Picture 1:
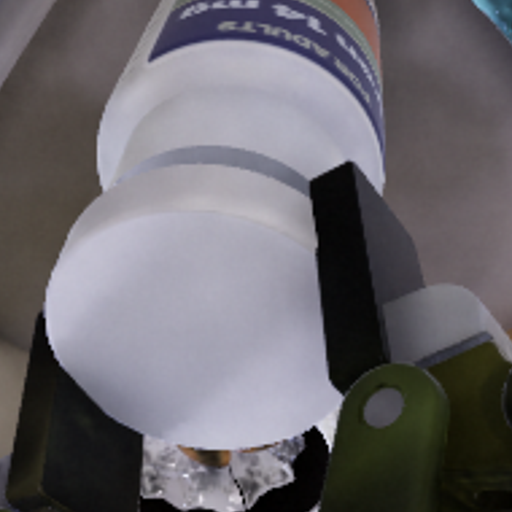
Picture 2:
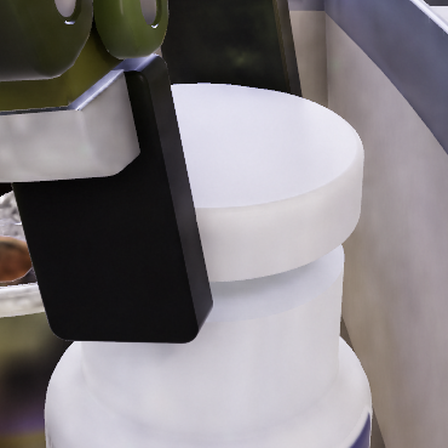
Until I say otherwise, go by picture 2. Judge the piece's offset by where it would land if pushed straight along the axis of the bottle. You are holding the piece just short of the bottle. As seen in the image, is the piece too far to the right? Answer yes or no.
No
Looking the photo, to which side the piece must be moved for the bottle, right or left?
Right
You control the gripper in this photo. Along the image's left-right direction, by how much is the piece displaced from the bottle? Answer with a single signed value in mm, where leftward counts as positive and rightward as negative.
+0.8 mm
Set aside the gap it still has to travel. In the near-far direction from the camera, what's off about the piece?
It's too far from the camera.
